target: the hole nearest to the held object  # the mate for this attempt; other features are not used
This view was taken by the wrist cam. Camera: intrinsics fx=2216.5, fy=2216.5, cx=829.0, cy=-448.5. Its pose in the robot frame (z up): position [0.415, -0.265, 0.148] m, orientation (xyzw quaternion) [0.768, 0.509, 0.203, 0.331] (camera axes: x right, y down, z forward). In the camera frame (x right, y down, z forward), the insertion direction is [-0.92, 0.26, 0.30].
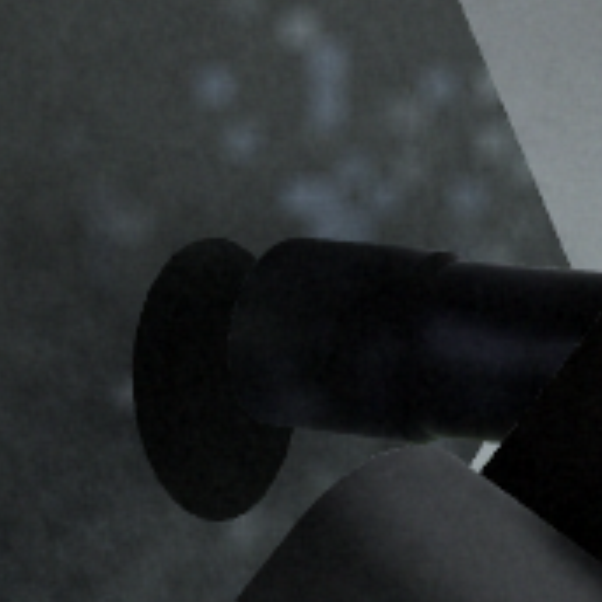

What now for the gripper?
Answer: Swing the held object's back end 13° toward the top of the picture, pivoting on its leading end. Move the held object 2.0 mm toward the bottom of the picture and 2.3 mm to the near side. Then guide it straight in.
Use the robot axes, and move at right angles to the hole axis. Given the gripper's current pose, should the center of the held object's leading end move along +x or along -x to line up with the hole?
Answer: -x
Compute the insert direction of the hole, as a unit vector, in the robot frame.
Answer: [0.00, -1.00, 0.00]
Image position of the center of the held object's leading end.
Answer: [279, 328]
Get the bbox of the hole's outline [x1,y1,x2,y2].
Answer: [132, 237, 297, 521]
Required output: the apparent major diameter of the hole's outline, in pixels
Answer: 284 px
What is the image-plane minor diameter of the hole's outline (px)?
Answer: 165 px
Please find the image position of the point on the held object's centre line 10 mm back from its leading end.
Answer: [421, 343]
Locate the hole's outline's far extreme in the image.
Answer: [297, 360]
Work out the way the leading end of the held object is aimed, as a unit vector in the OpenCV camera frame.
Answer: [-0.93, 0.04, 0.37]
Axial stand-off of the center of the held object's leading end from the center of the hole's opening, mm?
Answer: 2.9 mm
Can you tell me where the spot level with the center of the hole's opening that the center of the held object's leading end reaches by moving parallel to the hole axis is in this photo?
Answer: [239, 336]
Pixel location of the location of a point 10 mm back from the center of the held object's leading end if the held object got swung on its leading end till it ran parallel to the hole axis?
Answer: [422, 302]
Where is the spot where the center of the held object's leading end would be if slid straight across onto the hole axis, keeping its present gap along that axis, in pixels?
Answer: [259, 368]
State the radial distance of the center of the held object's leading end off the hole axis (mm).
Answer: 3.1 mm
